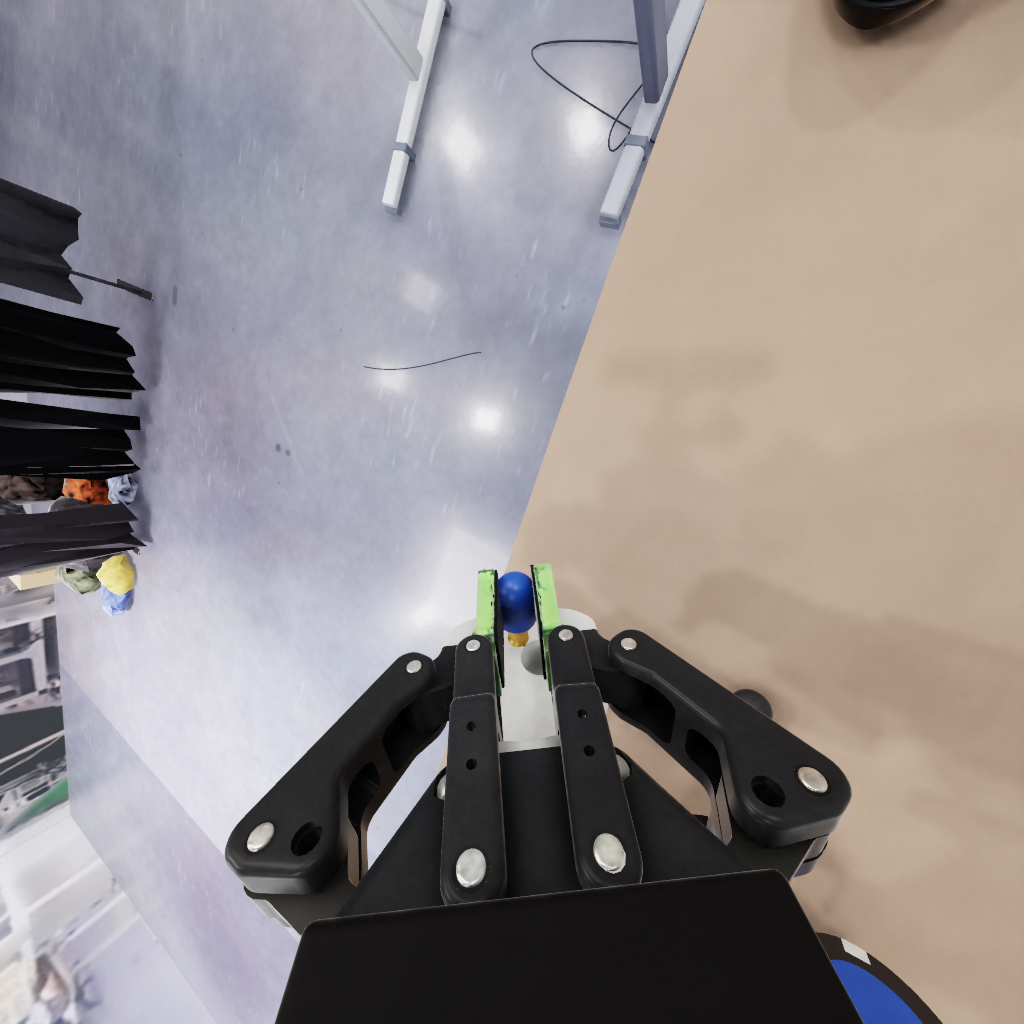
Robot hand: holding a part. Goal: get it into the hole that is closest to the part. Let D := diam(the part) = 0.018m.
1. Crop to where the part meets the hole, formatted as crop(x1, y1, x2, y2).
crop(450, 560, 620, 730)
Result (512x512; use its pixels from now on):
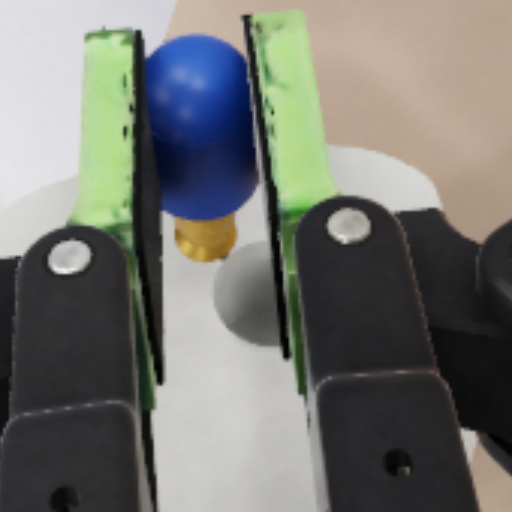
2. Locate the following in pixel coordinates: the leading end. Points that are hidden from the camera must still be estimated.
(206, 240)
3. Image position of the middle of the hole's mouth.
(270, 291)
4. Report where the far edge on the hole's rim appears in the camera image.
(267, 240)
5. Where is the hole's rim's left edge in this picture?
(212, 292)
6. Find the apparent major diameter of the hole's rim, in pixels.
117 px
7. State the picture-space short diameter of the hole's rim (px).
106 px
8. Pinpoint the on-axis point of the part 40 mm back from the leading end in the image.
(194, 72)
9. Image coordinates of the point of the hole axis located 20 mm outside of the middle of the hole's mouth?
(270, 223)
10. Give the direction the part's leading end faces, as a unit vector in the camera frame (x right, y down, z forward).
[0.05, 0.79, 0.61]
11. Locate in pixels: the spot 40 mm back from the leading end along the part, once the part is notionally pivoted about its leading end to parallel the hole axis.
(196, 73)
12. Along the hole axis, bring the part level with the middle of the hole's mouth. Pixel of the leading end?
(210, 306)
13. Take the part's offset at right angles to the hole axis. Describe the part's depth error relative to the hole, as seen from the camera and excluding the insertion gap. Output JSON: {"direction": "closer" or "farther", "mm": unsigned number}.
{"direction": "closer", "mm": 3}
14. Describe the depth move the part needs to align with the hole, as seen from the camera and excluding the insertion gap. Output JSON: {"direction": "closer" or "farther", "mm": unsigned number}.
{"direction": "farther", "mm": 3}
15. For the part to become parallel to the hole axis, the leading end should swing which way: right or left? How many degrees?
0°
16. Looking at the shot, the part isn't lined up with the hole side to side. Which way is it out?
Left
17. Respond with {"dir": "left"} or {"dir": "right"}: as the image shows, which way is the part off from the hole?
{"dir": "left"}
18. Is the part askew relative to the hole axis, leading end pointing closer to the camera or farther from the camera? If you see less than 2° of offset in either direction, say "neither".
neither
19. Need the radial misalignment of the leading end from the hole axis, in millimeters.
11 mm
